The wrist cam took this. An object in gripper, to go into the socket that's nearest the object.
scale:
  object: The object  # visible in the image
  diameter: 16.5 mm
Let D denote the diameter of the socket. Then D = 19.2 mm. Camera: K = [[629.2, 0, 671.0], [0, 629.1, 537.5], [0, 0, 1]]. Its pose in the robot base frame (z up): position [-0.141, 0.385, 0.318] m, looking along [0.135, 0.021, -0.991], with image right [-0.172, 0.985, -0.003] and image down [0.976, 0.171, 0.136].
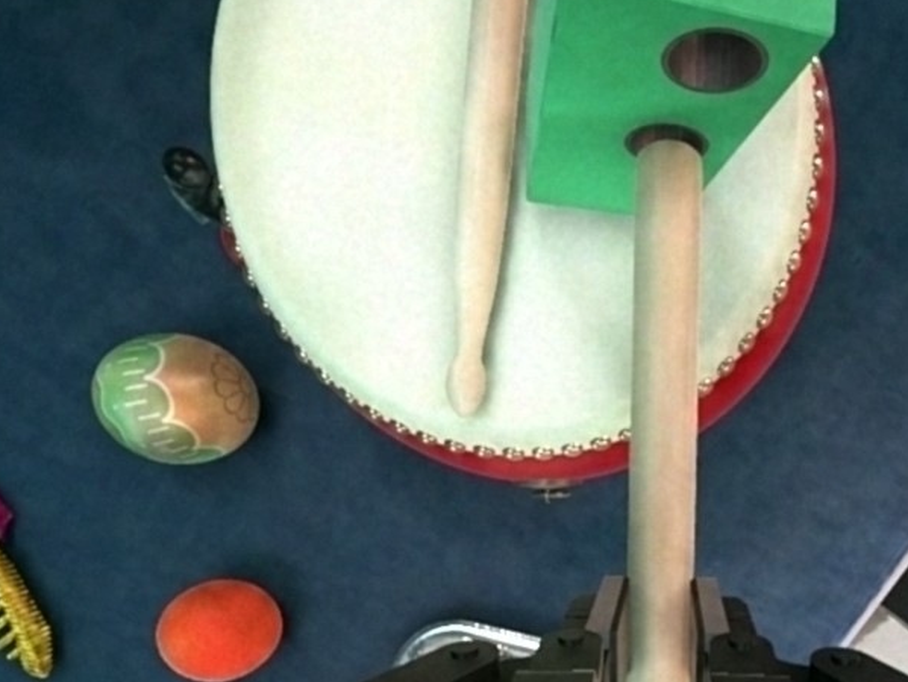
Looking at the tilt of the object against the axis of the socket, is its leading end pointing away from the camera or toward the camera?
Away

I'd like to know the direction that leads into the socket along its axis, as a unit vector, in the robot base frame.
[-0.99, -0.15, 0.00]

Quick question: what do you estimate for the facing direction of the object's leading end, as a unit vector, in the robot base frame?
[-0.98, -0.15, -0.11]

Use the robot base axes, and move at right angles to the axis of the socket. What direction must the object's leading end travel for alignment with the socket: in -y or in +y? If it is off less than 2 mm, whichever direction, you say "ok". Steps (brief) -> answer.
Move right ≈ -0.7 mm, along [-0.15, 0.99, -0.02]
Move away from the camera ≈ 7.7 mm, along [0.00, -0.02, -1.00]
y: -0.7 × 0.99 + 7.7 × -0.02 = -0.8 mm
So: ok

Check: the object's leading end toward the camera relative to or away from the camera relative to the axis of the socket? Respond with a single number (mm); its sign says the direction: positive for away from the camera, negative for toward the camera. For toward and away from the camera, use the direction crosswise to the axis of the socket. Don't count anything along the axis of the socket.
-7.7

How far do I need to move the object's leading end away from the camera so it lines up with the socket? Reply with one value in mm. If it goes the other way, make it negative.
7.7

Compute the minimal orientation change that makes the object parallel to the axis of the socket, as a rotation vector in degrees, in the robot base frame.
[-1, 6, 0]
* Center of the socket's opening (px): (666, 145)
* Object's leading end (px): (669, 152)
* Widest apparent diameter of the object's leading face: 60 px
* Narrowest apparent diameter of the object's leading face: 35 px
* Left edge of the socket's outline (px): (629, 143)
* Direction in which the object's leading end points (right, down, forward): [0.02, -1.00, -0.03]
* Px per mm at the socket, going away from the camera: 1.9
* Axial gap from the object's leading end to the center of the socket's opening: 5.2 mm
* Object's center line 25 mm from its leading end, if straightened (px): (666, 258)
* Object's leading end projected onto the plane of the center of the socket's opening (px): (669, 130)
